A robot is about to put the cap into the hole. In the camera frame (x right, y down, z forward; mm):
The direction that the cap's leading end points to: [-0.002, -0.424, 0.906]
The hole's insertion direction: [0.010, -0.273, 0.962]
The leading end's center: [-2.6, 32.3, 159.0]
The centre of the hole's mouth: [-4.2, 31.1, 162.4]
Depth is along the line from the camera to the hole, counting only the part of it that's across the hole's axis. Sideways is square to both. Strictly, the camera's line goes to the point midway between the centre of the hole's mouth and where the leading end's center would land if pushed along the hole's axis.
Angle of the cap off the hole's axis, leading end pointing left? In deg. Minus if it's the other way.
1.3
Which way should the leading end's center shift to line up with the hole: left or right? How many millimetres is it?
1.7 mm left
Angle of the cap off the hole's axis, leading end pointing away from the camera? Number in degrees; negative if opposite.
-9.2
